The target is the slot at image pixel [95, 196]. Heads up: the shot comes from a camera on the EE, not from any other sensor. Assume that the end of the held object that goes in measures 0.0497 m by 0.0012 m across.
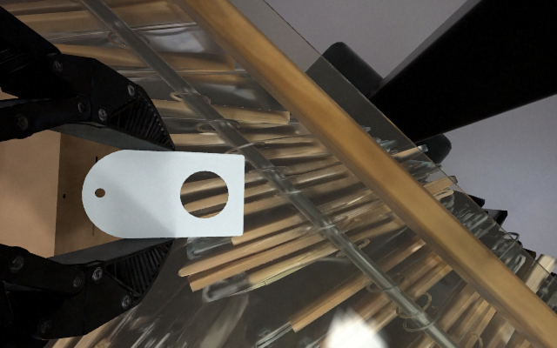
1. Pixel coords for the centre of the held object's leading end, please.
(82, 192)

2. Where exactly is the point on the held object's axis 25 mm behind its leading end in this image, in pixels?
(132, 193)

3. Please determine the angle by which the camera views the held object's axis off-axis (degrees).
76.2

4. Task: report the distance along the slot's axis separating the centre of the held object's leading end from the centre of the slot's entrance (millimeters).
8.7

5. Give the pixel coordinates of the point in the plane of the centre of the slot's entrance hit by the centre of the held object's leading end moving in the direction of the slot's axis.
(65, 192)

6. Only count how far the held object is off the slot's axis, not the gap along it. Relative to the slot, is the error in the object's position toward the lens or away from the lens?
Toward the lens

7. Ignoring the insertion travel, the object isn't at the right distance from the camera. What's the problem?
It's too close to the camera.

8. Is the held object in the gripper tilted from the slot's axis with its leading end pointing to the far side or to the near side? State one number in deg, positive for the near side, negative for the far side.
13.2

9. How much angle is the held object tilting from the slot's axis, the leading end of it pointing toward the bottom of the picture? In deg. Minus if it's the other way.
-0.2
